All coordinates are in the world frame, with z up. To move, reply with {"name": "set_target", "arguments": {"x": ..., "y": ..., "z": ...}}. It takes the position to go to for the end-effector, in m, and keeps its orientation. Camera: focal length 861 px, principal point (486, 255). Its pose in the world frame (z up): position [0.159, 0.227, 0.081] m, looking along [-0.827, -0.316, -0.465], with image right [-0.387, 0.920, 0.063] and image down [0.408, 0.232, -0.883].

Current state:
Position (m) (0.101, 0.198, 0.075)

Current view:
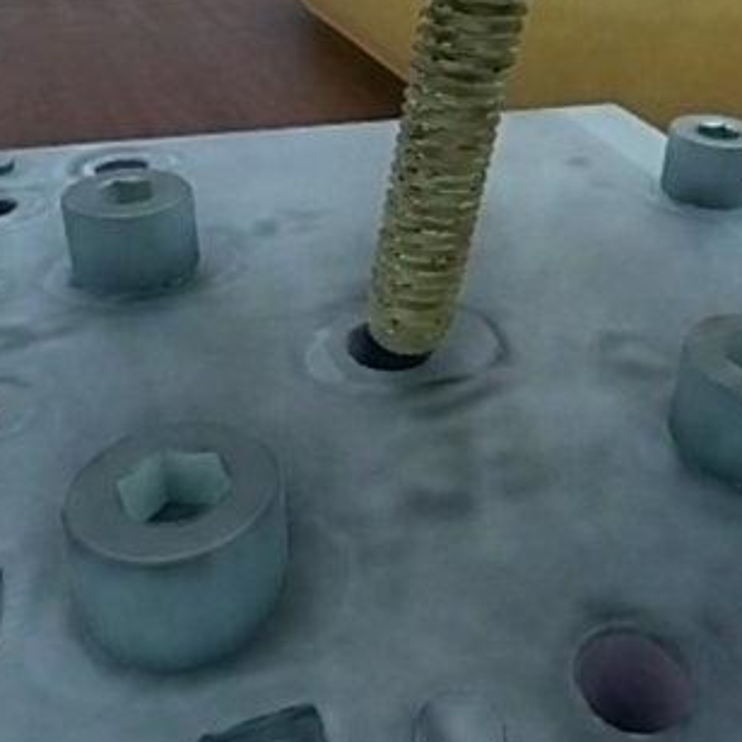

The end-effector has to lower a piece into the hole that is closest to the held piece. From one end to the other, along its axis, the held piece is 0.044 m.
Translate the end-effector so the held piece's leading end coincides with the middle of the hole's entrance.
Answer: {"name": "set_target", "arguments": {"x": 0.100, "y": 0.196, "z": 0.073}}
